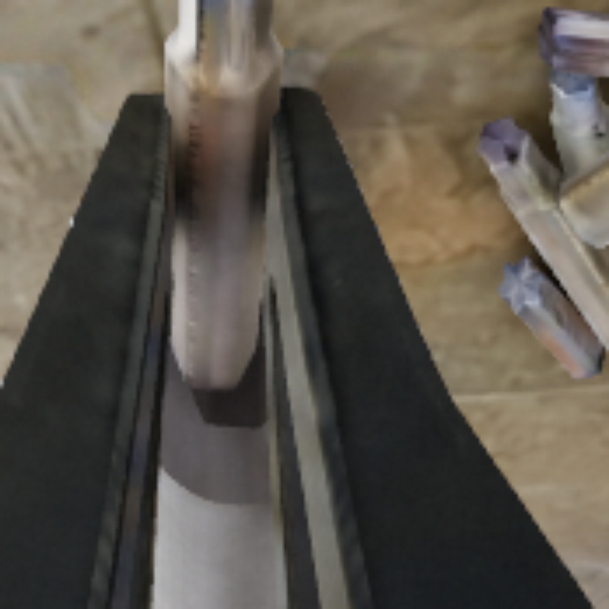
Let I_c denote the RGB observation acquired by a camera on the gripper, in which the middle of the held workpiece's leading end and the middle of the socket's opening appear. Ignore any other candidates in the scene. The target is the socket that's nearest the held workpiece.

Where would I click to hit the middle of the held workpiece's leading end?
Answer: [212, 345]
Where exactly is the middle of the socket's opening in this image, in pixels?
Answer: [235, 367]
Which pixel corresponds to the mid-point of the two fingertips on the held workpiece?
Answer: [220, 126]
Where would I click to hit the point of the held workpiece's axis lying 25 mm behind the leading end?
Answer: [216, 246]
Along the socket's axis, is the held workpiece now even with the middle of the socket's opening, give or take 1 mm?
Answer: yes
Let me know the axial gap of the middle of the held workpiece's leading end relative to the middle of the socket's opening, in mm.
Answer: 0.8
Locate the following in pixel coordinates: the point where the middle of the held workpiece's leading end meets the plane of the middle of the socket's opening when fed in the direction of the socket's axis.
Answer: [212, 349]
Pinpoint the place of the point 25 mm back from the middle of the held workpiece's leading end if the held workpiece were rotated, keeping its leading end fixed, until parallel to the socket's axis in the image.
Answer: [212, 221]
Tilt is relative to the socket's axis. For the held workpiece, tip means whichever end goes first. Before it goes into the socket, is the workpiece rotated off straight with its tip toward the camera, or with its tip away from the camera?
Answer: It's rotated with its tip away from the camera.
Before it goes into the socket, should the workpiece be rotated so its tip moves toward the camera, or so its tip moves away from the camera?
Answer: It should be rotated so its tip moves toward the camera.
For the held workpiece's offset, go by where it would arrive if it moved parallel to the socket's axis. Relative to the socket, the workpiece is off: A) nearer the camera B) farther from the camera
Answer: B
